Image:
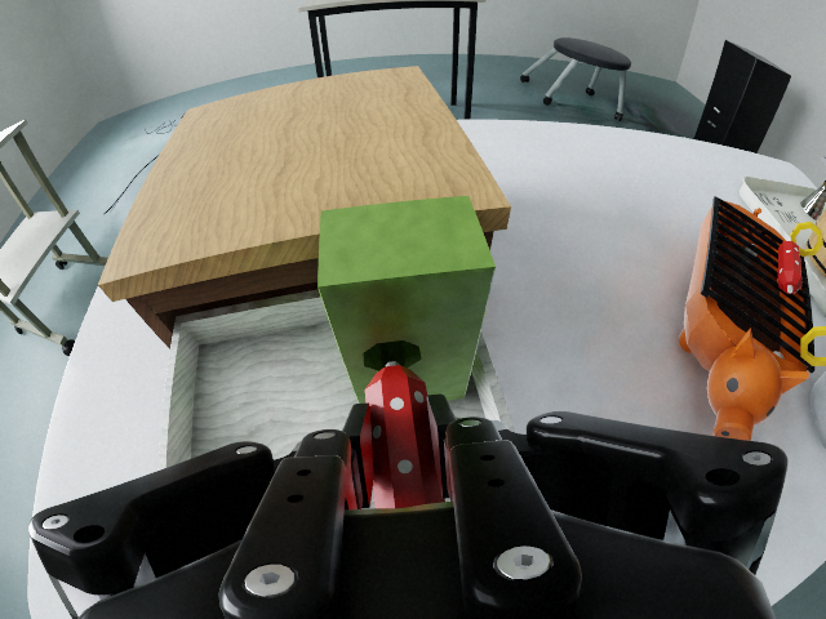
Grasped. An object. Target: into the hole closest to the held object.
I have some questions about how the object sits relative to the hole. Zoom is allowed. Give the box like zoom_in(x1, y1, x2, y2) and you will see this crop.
zoom_in(230, 280, 490, 540)
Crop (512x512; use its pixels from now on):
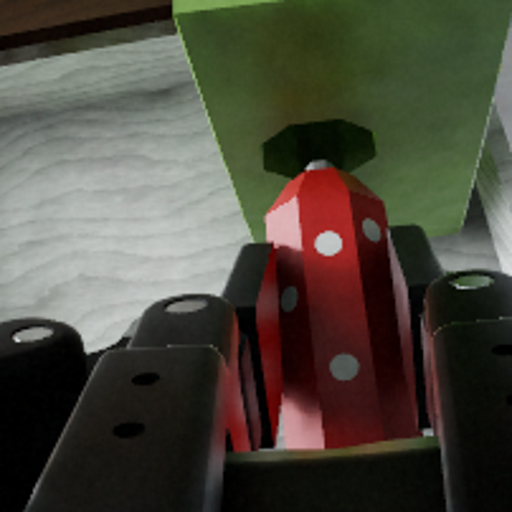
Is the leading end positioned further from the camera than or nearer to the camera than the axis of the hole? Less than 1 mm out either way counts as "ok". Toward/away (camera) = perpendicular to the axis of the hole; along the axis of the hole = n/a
Further
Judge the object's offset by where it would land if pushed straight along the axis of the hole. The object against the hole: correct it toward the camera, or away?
toward the camera
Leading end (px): x=319, y=166
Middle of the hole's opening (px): x=318, y=152
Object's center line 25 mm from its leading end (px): x=333, y=283
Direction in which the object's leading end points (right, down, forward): [-0.13, -0.77, 0.62]
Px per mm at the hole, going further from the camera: 2.5
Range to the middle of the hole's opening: 14.7 cm
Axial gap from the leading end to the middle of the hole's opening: 1 mm
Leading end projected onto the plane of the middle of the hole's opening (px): x=318, y=160
